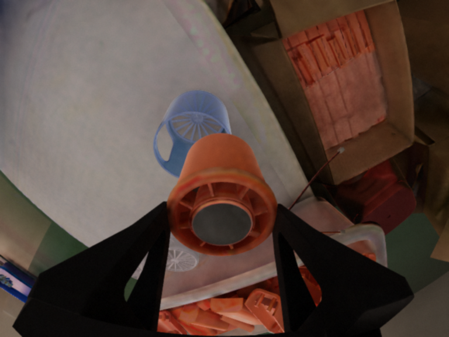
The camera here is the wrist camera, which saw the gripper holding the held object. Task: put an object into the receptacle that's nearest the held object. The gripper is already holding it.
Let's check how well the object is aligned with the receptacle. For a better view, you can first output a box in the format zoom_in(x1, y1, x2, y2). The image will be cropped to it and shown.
zoom_in(140, 90, 360, 310)
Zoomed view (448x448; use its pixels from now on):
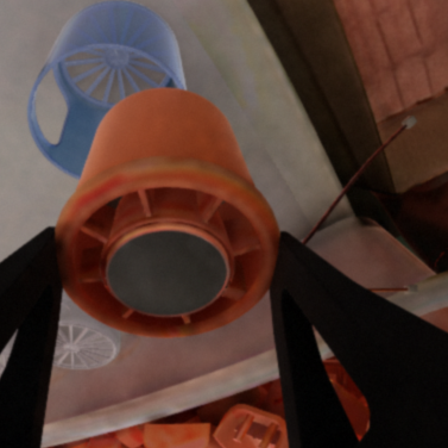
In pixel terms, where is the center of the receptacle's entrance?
[108, 121]
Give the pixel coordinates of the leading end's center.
[164, 154]
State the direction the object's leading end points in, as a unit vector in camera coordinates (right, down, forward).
[-0.02, -0.51, 0.86]
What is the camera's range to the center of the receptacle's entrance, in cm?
15.8 cm
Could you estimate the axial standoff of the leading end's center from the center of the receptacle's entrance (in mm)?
4 mm
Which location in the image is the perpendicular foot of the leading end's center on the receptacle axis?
[107, 128]
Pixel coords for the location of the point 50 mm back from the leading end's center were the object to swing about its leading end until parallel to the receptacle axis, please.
[170, 265]
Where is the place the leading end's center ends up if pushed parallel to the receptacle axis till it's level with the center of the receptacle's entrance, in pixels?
[164, 146]
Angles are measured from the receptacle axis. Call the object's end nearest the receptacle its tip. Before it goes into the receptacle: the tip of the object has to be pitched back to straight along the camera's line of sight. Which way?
Toward the lens
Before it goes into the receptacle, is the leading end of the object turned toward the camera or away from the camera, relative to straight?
away
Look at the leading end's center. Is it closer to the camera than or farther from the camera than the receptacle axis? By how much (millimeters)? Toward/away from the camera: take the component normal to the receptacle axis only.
farther, 10 mm
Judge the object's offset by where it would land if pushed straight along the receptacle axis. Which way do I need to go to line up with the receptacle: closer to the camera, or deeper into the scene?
Closer to the camera.
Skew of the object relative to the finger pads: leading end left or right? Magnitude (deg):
left, 1 degree
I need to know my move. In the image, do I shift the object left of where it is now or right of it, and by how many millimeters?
Left of it, 20 mm
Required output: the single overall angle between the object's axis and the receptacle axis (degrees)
6 degrees
